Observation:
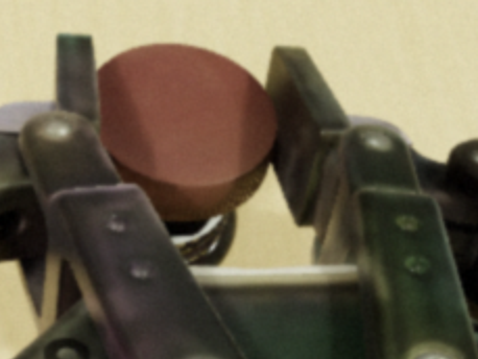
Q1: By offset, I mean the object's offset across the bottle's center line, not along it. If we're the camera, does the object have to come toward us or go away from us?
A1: away from us
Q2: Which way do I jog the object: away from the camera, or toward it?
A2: away
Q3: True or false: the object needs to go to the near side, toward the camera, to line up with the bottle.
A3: False
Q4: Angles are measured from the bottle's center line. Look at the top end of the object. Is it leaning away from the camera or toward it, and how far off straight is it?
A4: Away from the camera, 13.7 degrees
